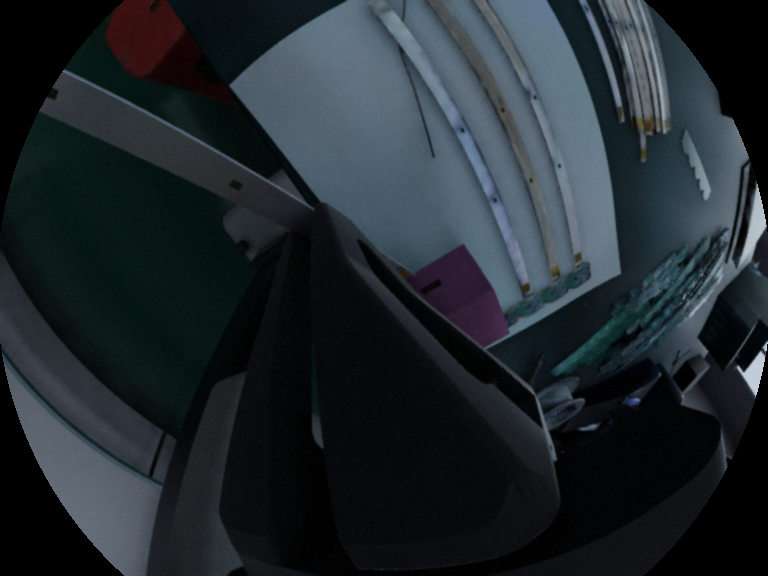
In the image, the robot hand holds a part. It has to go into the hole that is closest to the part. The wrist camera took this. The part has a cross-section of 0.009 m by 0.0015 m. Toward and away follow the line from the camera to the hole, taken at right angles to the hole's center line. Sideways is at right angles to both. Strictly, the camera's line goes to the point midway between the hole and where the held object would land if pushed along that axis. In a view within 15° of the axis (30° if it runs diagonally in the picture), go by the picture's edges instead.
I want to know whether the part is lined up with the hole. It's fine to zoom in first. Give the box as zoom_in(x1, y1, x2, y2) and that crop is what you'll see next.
zoom_in(370, 250, 470, 350)
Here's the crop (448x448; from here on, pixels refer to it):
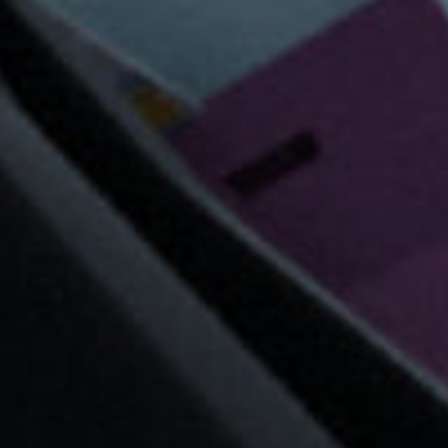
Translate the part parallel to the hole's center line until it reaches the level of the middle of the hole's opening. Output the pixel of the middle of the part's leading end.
[221, 195]
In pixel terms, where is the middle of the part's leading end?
[168, 131]
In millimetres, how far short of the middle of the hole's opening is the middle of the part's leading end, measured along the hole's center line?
13.7 mm
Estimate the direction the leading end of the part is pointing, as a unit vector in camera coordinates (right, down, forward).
[0.49, 0.21, 0.85]
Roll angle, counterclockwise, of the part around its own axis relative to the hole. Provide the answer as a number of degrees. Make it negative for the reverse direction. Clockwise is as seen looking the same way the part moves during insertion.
3
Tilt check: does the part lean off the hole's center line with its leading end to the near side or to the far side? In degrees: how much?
19 degrees to the far side
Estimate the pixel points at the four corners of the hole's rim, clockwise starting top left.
[222, 178], [310, 127], [323, 154], [233, 206]
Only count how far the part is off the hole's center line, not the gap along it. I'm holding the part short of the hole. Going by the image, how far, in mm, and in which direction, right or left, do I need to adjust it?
6.7 mm, right
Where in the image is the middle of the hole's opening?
[272, 166]
